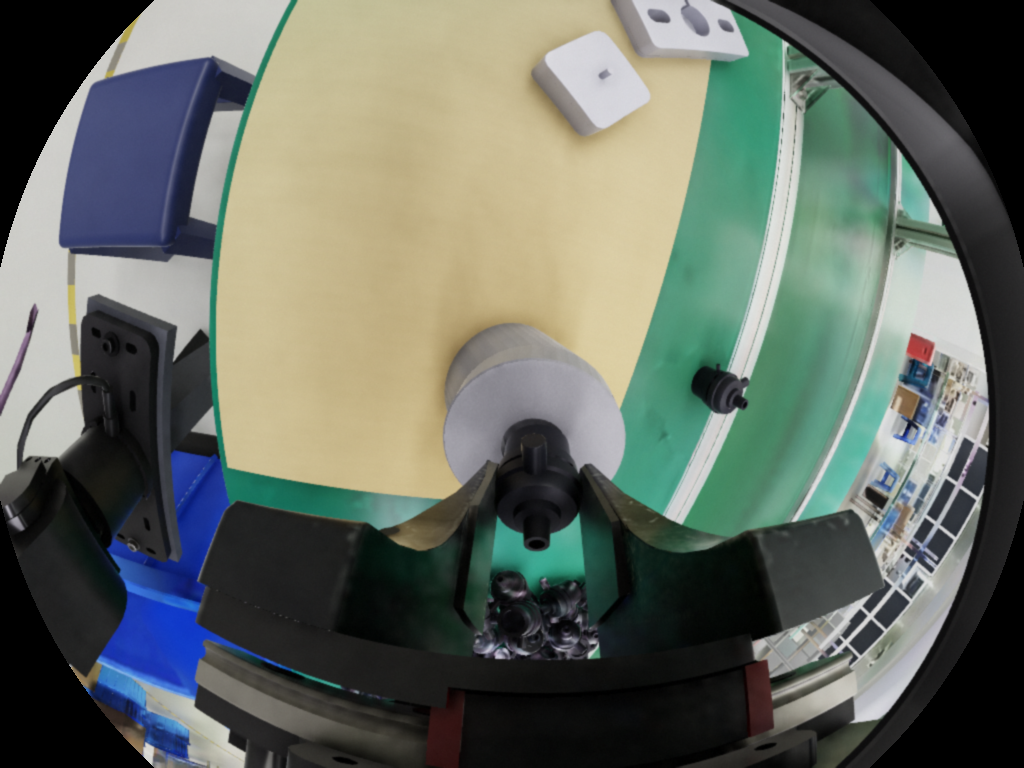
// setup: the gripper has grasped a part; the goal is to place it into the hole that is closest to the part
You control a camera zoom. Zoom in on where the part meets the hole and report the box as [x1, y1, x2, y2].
[440, 360, 680, 600]
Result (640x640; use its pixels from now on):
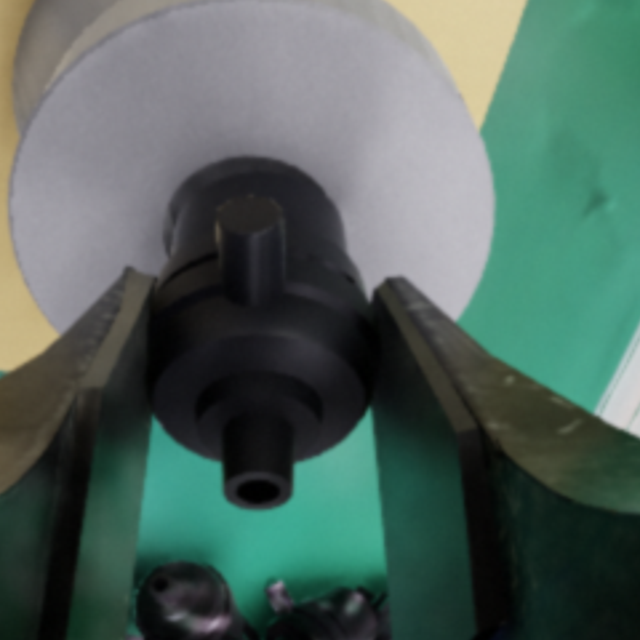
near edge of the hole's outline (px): x=251, y=155
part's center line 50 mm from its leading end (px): x=257, y=489
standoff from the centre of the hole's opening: 5 mm
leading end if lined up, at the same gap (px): x=249, y=249
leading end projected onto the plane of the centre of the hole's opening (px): x=260, y=225
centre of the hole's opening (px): x=250, y=234
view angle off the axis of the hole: 31°
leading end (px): x=259, y=239

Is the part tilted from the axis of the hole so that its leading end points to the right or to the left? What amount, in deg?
left, 1°

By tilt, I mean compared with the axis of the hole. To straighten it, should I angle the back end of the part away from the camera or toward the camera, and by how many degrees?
Toward the camera, 10 degrees
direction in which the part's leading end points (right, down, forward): [0.06, -0.50, 0.86]
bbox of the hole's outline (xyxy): [162, 156, 337, 306]
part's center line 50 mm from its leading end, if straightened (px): x=254, y=446
